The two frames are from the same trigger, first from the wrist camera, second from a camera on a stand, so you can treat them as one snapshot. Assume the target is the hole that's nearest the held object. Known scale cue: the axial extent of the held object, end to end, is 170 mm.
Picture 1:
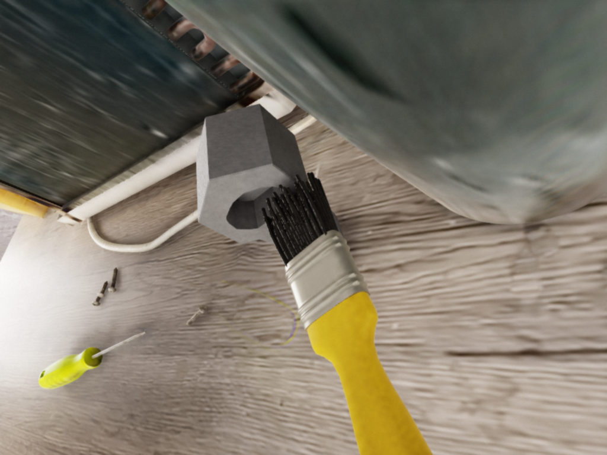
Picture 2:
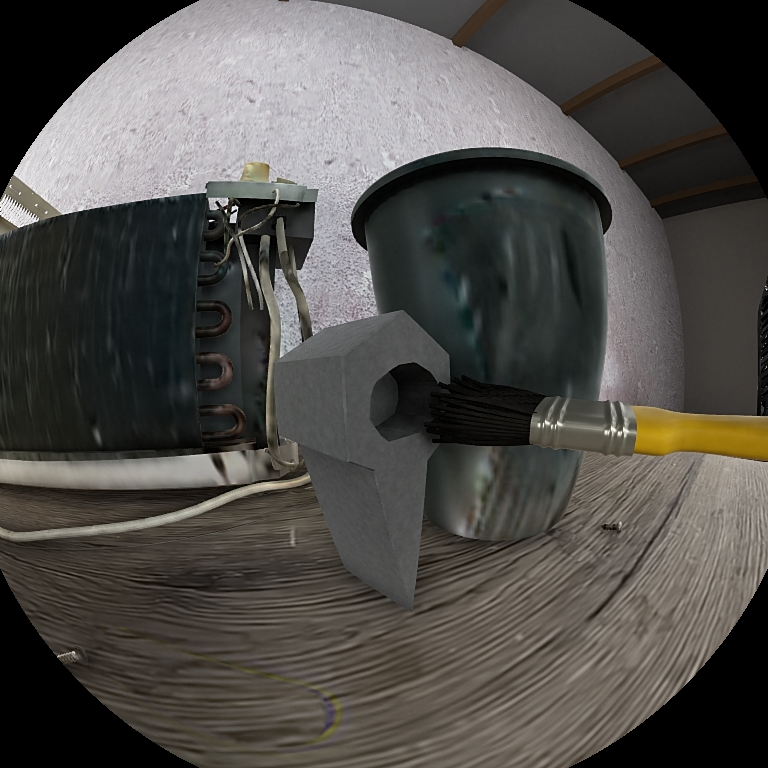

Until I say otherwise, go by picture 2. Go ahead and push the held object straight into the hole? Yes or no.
No. Swing the held object's rear end 2° up in the image and 6° toward the camera, pivoting on its leading end. Move the held object 1.5 mm up in the image and 16.3 mm toward the camera. Then push it straight in.
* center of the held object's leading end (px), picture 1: (289, 195)
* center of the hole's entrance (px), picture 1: (255, 208)
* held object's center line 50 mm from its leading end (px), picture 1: (329, 294)
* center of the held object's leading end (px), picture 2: (444, 407)
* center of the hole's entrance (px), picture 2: (408, 399)
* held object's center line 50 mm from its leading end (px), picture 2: (605, 424)
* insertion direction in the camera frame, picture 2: [-0.69, -0.02, 0.72]
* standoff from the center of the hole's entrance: 1.4 mm
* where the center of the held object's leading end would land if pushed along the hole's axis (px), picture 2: (441, 406)
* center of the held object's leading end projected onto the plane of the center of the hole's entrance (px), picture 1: (288, 193)
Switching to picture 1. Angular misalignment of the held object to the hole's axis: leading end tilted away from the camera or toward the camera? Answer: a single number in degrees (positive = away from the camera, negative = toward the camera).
1
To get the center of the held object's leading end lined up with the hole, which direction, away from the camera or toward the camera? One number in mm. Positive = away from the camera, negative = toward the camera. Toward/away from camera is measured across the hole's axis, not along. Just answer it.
5.5
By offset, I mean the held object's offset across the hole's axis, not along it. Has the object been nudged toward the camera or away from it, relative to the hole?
Toward it
